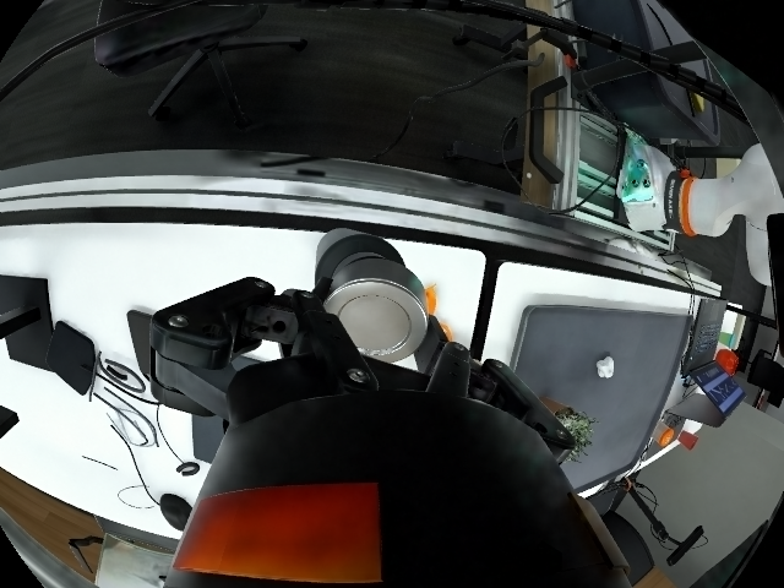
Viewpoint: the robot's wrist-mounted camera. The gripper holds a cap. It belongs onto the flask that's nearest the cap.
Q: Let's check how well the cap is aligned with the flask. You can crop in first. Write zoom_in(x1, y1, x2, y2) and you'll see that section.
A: zoom_in(280, 190, 450, 360)
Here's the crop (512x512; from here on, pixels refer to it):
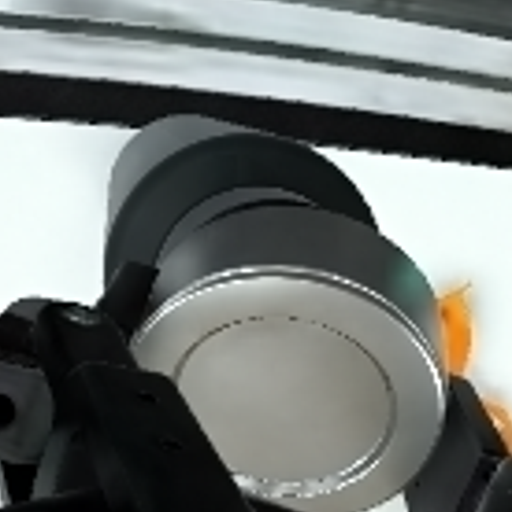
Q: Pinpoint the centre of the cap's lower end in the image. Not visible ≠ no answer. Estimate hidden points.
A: (292, 339)
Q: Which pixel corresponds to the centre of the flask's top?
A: (273, 314)
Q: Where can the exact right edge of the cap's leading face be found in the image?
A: (442, 352)
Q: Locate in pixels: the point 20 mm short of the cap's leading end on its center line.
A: (282, 406)
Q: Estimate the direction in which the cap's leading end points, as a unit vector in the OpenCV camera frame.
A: [0.04, -0.54, 0.84]
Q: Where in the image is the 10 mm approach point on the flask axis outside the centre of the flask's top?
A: (281, 325)
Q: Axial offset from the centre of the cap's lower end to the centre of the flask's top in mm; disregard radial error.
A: Can't tell exactly at this size: roughly 6 to 27 mm. A closer look would help.
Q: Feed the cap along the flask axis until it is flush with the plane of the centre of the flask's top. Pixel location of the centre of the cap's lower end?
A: (272, 313)
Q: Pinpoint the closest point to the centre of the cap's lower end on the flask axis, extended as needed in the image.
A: (292, 340)
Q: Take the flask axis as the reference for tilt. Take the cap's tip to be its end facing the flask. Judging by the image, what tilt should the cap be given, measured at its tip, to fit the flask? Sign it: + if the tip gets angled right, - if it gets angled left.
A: -15°
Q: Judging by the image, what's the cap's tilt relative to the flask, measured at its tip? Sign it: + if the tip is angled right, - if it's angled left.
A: 15°
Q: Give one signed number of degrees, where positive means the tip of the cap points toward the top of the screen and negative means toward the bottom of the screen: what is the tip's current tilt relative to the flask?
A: 20
